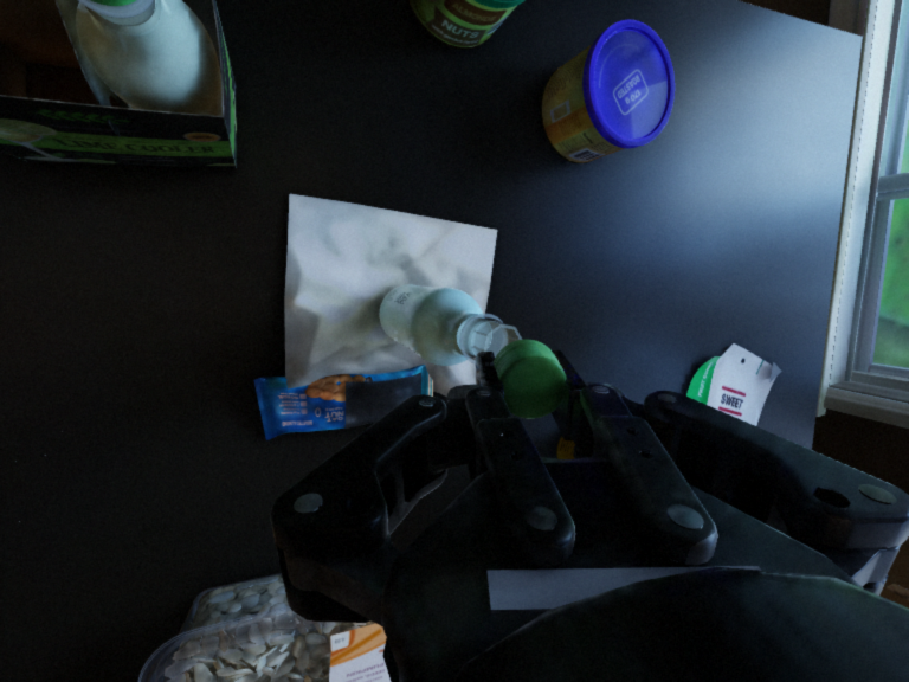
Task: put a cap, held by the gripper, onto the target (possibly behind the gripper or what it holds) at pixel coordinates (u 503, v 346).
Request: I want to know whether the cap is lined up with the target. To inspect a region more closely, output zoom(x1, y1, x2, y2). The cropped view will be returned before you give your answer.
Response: zoom(450, 280, 610, 440)
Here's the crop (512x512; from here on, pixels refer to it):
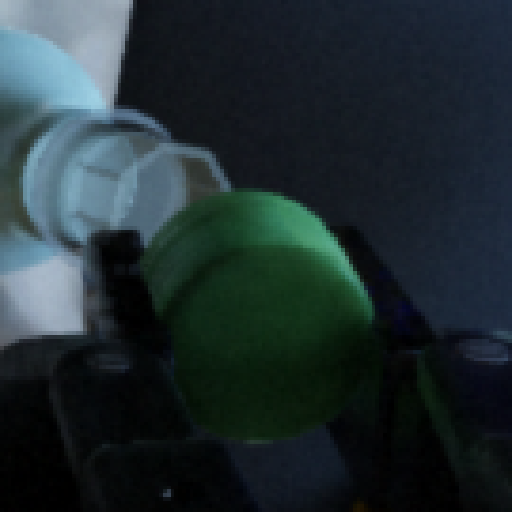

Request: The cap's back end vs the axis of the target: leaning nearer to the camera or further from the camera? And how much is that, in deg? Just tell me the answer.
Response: nearer, 17°

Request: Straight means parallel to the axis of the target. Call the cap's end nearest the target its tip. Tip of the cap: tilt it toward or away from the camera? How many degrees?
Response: Toward, 17°

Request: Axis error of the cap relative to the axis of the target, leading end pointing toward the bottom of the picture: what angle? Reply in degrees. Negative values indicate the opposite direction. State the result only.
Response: -17

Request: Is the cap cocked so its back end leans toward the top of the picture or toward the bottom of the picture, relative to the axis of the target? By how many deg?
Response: down, 17°

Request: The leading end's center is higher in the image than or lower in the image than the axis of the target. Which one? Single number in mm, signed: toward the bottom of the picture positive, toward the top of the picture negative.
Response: 6.5

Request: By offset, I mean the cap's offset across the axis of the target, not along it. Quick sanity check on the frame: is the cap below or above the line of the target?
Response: Below

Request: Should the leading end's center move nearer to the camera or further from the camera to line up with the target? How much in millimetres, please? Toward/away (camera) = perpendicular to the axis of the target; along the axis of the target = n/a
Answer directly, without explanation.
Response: further, 2.9 mm

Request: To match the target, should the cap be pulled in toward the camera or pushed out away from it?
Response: Pushed out
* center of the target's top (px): [173, 212]
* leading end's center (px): [238, 287]
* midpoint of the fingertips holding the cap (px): [218, 295]
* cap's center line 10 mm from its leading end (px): [254, 321]
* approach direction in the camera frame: [-0.39, -0.16, 0.91]
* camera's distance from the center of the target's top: 18.4 cm
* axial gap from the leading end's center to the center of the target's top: 25.3 mm
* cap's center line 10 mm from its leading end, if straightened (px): [285, 306]
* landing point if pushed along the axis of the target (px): [140, 248]
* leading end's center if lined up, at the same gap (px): [274, 245]
